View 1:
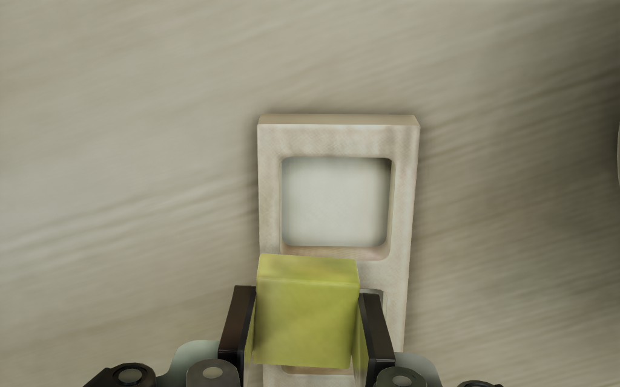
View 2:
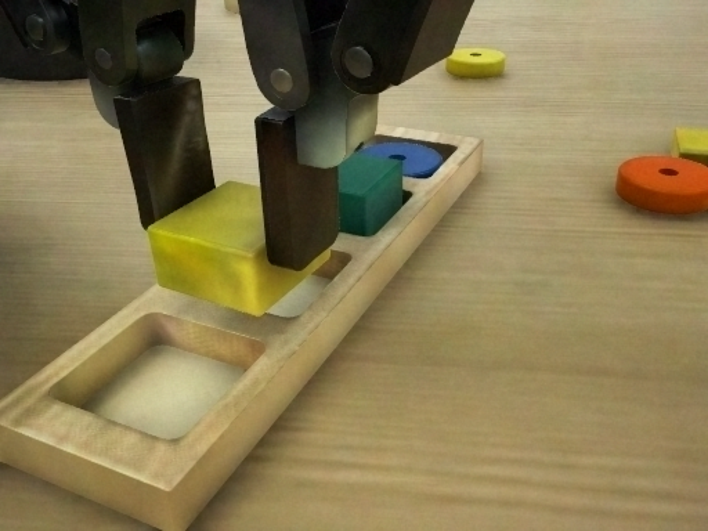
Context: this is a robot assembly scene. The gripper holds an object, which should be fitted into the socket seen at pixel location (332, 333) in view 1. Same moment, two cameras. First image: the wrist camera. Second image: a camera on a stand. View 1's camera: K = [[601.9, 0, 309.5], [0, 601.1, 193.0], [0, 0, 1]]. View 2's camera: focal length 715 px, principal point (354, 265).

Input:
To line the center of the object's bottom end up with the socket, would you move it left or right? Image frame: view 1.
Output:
right
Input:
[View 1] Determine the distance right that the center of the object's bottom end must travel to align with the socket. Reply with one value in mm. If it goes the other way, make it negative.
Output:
10
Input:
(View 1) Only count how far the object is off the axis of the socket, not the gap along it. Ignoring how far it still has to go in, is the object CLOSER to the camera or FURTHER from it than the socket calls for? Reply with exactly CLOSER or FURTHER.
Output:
CLOSER
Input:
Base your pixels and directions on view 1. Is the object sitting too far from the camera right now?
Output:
No
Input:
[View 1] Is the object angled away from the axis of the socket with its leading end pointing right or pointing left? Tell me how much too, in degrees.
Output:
left, 1 deg
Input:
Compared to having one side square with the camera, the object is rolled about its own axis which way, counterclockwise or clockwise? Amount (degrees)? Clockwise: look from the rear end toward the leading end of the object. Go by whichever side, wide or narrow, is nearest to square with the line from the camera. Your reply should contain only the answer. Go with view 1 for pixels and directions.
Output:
clockwise, 4 deg
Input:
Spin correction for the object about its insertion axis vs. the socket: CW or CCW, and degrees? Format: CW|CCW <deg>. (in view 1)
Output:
CCW 4
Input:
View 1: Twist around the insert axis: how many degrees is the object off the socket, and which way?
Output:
4°, clockwise
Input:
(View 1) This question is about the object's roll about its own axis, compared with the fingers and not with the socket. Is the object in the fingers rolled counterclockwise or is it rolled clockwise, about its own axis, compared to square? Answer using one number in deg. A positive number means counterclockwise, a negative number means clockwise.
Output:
0
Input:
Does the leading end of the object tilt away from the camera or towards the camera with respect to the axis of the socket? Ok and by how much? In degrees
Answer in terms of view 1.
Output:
0 deg
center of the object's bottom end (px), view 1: (304, 296)
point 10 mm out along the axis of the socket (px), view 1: (333, 349)
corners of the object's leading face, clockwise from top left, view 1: (259, 251), (356, 258), (346, 339), (255, 333)
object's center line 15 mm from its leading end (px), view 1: (304, 322)
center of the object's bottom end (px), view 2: (246, 272)
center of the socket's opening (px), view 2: (269, 270)
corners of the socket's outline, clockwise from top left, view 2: (175, 288), (248, 230), (357, 254), (295, 319)
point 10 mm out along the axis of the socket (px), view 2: (266, 241)
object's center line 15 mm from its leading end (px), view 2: (240, 219)
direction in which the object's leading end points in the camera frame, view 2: [0.04, 0.87, 0.49]
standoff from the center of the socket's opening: 16 mm
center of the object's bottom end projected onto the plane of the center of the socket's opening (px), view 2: (252, 324)
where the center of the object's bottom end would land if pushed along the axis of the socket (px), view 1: (305, 273)
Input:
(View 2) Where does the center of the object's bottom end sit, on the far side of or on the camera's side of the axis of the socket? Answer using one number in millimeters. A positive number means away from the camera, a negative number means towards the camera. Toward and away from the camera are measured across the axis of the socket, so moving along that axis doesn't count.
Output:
-27
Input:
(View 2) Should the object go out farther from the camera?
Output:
Yes
